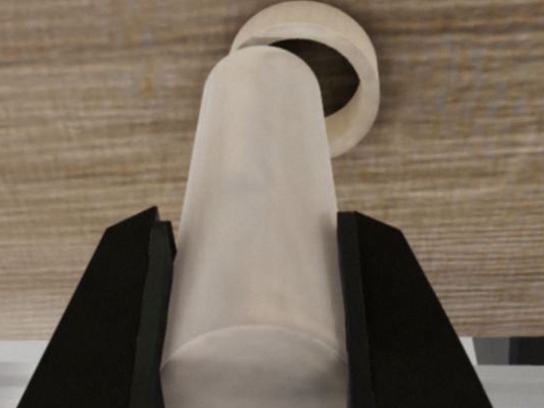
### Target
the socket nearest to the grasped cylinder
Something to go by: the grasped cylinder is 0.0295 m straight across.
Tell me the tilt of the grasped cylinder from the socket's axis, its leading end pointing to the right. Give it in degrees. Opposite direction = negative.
-5

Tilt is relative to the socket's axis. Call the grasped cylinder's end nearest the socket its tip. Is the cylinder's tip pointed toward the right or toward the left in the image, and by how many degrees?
Toward the left, 5°

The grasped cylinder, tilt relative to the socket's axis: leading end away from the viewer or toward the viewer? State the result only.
Away

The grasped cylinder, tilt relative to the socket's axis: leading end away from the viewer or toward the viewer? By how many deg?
Away, 2°

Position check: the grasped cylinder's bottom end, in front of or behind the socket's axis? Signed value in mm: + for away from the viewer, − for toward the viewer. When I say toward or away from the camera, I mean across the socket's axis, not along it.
-0.4

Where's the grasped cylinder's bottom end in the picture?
(261, 98)

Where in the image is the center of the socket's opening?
(298, 96)

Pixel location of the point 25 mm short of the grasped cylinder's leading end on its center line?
(261, 150)

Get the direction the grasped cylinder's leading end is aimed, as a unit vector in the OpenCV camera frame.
[0.03, -0.42, 0.91]

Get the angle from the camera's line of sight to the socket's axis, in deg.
29°

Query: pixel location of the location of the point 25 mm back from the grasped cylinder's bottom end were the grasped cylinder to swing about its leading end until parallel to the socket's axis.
(250, 152)

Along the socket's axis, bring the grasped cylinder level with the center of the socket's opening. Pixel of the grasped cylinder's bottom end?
(263, 89)
